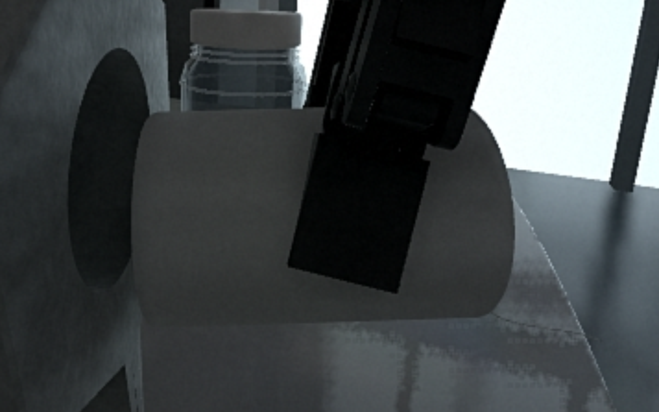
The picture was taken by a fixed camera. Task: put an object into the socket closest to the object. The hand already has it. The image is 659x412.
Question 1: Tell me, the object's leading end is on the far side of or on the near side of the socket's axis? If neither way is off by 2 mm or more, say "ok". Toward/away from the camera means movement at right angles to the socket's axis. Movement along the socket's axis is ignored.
Far side

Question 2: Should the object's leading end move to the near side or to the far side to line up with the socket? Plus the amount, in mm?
Near side, 10.1 mm

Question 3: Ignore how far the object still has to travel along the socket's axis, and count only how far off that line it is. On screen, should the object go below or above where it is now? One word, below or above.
above

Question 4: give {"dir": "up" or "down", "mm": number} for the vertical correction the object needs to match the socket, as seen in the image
{"dir": "up", "mm": 8.5}

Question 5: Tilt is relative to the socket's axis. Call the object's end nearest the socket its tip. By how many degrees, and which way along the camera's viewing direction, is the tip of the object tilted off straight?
4° toward the camera

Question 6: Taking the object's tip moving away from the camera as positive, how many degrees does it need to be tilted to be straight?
4°
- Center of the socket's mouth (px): (118, 167)
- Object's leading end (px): (152, 216)
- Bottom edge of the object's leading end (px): (152, 325)
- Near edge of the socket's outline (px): (69, 157)
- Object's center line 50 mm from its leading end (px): (408, 208)
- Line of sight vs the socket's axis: 72 deg
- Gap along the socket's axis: 4.4 mm
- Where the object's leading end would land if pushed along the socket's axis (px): (130, 214)
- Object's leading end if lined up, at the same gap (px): (142, 169)
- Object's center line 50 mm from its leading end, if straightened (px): (413, 233)
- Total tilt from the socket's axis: 7 deg
